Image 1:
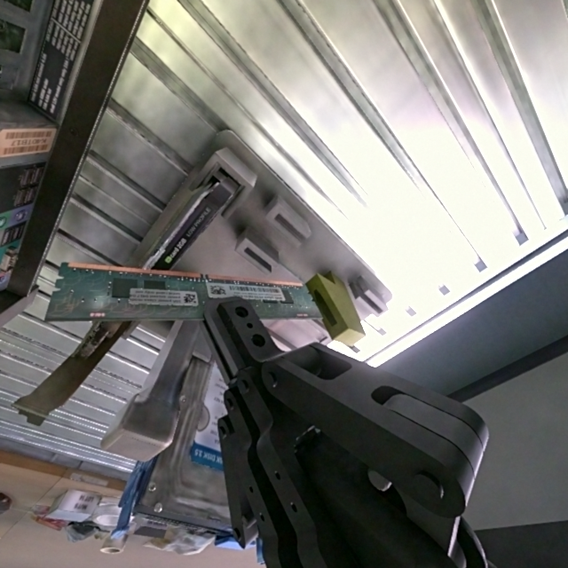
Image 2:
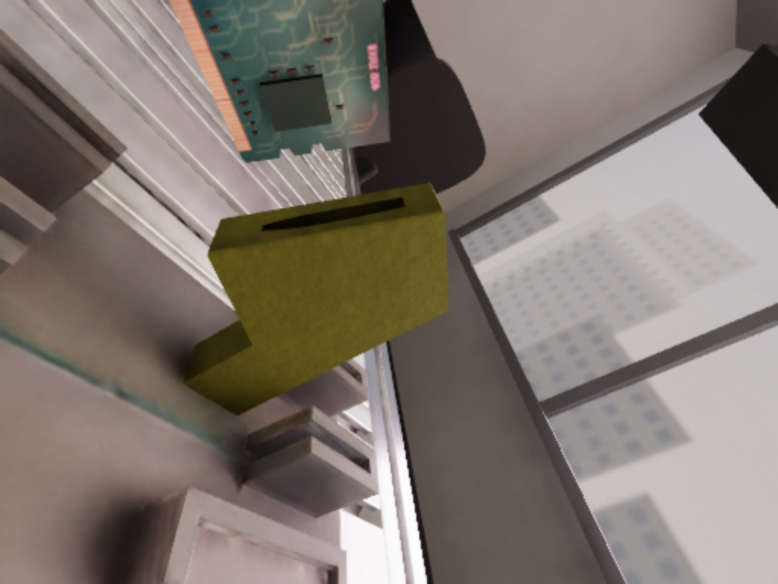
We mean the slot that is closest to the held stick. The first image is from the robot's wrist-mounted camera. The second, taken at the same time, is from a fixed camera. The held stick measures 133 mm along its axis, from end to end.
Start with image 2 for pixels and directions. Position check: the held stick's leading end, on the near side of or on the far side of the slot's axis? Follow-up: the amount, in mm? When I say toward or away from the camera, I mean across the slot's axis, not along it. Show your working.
Image 2: leading end at (317, 150), slot at (333, 215)
Image 1: leading end at (313, 300), slot at (323, 306)
Let g be the gap along the axis, d the offset away from image 2's camera, and s the offset to the right in image 2
s ≈ 0.0 mm
In image 2 it looks 13.6 mm out along the axis: 0.88 g + 0.47 d = 13.6
In image 1 it looks -0.7 mm across the axis (down is positive): -0.9 d + 0.44 s = -0.7
Solving: g = 15.0 mm, d = 0.8 mm
Final answer: 0.8 mm to the far side
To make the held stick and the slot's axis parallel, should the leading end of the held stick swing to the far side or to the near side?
near side
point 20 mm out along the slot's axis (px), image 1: (308, 299)
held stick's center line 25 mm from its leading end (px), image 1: (282, 299)
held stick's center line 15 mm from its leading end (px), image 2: (300, 81)
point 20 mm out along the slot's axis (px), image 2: (312, 127)
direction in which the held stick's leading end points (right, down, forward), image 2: [0.05, 0.51, 0.86]
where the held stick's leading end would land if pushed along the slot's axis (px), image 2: (333, 214)
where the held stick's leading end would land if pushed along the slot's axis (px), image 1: (324, 306)
